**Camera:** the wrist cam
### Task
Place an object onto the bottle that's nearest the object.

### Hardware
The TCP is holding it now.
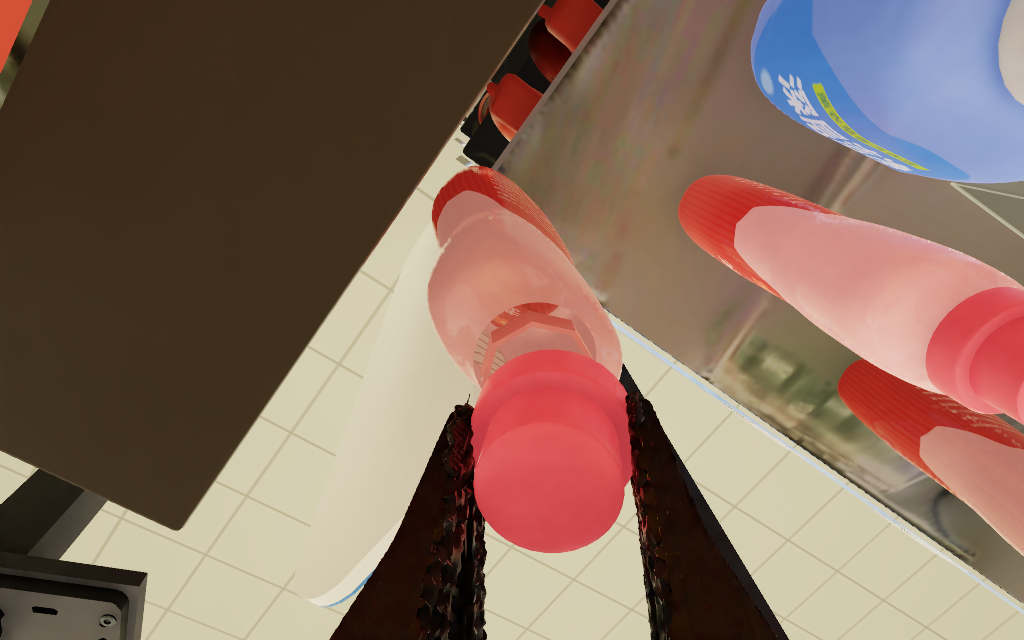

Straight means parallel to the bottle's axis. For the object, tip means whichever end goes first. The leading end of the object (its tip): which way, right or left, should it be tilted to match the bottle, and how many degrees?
Left, 9°
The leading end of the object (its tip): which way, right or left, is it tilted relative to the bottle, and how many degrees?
Right, 9°
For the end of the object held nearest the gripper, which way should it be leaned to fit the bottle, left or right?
right
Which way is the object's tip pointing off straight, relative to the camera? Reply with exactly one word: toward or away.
away
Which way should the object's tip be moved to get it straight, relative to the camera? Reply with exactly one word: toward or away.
toward
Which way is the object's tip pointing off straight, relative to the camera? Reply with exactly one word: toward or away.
away
